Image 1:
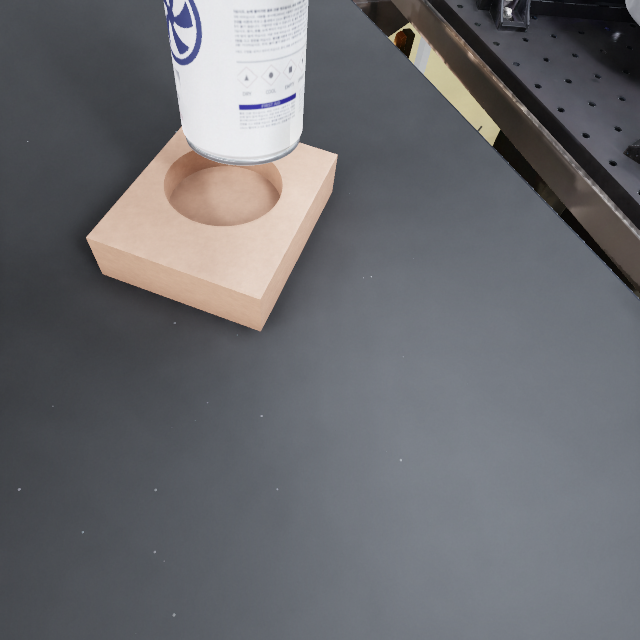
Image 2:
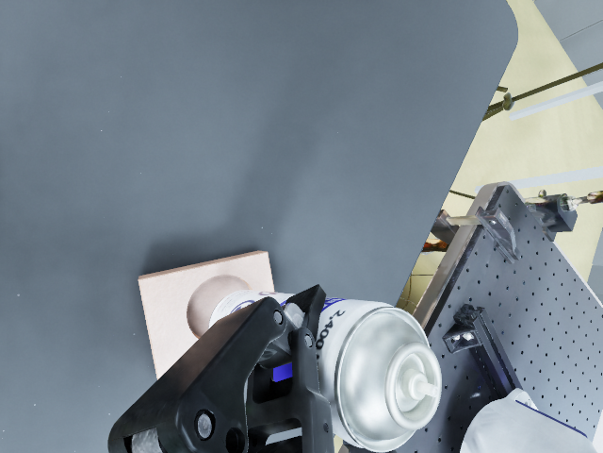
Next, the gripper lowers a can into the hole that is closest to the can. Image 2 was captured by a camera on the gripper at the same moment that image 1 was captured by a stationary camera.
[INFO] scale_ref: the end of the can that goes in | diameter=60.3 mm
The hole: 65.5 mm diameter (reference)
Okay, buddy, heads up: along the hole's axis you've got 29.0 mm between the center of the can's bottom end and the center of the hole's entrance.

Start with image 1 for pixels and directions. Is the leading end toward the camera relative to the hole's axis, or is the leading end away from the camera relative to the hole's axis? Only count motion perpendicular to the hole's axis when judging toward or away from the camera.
away

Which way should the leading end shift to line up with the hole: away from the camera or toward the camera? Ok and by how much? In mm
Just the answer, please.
3 mm toward

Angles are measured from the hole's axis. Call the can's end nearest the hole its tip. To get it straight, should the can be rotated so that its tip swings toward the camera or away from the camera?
Away from the camera

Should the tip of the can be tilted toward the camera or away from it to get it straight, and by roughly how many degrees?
Away from the camera, 9°

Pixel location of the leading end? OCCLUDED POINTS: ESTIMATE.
[243, 135]

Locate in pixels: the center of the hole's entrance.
[224, 182]

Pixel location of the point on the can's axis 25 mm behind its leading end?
[241, 86]

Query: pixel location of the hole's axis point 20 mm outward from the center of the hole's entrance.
[221, 153]

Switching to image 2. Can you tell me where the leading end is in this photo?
[241, 325]

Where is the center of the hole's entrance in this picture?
[223, 310]

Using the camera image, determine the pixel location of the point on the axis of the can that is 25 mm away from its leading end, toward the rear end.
[253, 329]

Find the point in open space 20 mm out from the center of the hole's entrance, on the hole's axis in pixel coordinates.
[228, 314]

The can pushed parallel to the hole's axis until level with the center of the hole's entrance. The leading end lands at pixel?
[233, 317]

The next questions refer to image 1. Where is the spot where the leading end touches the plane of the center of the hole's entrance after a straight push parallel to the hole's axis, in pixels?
[245, 179]

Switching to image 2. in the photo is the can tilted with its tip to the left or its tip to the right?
left
